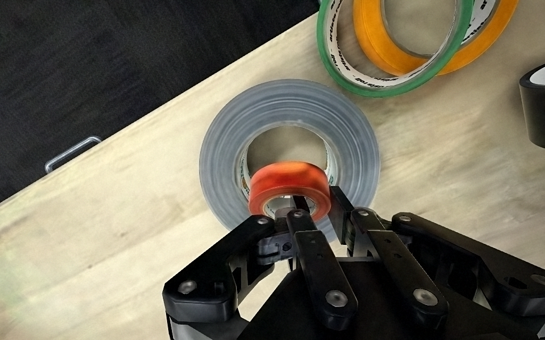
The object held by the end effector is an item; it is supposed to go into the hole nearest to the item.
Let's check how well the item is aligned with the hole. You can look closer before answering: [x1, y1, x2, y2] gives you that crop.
[210, 70, 390, 250]
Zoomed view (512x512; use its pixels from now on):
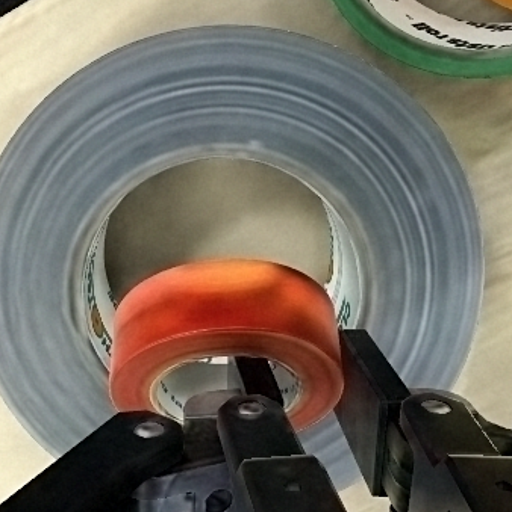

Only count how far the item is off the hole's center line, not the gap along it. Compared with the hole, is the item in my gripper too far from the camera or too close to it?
It's too far from the camera.

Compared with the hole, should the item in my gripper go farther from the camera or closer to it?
It should go closer to the camera.

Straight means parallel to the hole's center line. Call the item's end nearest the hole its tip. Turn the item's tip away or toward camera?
away
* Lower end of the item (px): x=223, y=327
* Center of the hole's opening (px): x=220, y=298
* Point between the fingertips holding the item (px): x=298, y=368
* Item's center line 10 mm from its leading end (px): x=226, y=362
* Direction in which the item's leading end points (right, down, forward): [-0.01, -0.78, 0.62]
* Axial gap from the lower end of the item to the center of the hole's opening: 18.5 mm
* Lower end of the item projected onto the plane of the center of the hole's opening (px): x=222, y=301
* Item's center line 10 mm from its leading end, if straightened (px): x=225, y=344
